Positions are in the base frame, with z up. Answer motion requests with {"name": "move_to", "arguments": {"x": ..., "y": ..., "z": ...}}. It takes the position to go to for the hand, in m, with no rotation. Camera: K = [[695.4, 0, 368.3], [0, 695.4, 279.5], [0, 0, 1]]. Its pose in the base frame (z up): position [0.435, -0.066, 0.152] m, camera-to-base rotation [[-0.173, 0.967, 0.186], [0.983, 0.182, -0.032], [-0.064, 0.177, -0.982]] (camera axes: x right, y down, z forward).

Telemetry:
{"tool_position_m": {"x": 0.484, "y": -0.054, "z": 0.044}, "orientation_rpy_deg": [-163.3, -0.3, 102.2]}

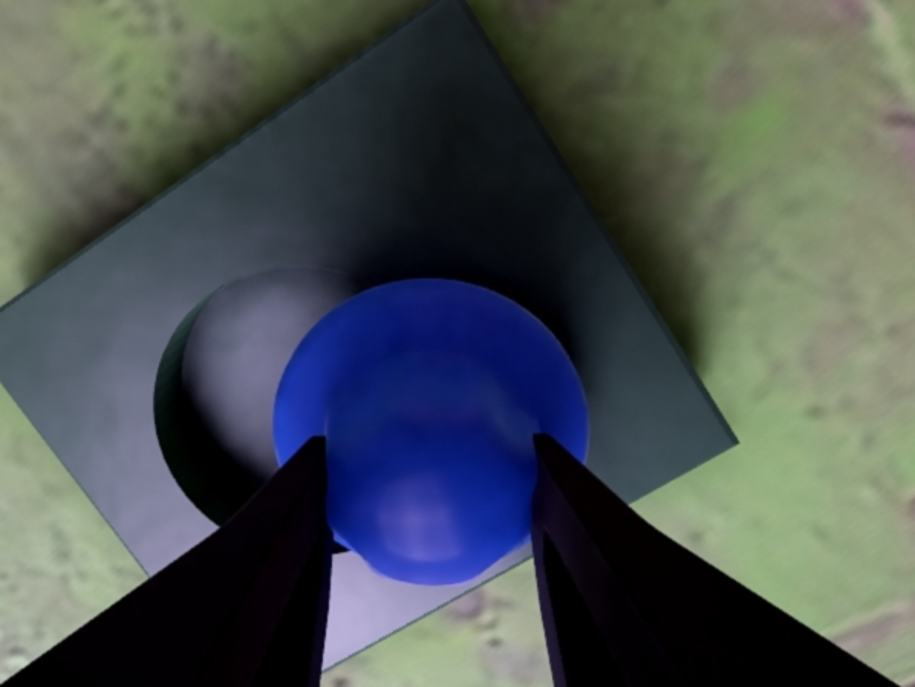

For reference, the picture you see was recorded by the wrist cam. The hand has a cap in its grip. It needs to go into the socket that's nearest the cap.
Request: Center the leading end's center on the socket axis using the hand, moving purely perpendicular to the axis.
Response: {"name": "move_to", "arguments": {"x": 0.490, "y": -0.078, "z": 0.044}}
